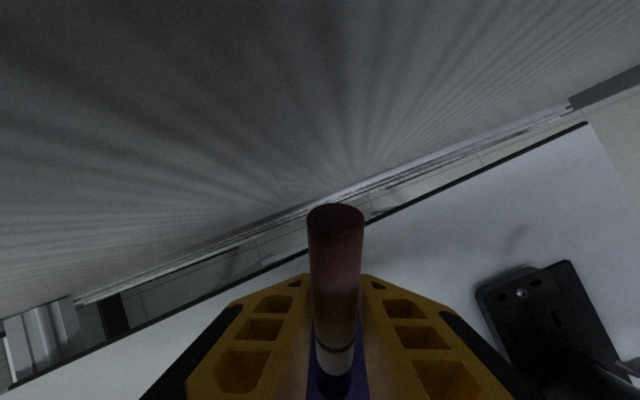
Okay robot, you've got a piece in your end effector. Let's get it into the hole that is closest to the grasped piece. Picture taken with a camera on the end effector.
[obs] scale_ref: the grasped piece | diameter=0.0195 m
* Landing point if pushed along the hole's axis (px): (331, 372)
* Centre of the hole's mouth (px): (333, 377)
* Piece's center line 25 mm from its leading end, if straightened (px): (339, 325)
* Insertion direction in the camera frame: [-0.05, 0.90, 0.44]
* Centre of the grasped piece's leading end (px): (334, 353)
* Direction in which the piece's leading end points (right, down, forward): [0.03, 0.89, 0.46]

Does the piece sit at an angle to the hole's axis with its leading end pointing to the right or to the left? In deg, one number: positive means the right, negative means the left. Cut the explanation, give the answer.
4.4

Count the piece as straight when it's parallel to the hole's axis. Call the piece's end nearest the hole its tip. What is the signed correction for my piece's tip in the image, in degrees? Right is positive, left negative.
-4.4°

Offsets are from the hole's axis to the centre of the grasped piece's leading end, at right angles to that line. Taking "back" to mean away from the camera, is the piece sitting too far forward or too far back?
too far back

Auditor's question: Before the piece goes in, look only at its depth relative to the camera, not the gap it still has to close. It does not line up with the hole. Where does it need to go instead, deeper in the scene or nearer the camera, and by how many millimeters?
Nearer the camera, 1.8 mm

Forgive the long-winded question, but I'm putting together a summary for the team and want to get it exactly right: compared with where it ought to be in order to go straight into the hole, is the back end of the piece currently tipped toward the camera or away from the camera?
Toward

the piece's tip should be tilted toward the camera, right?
yes
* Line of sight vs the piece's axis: 24.2°
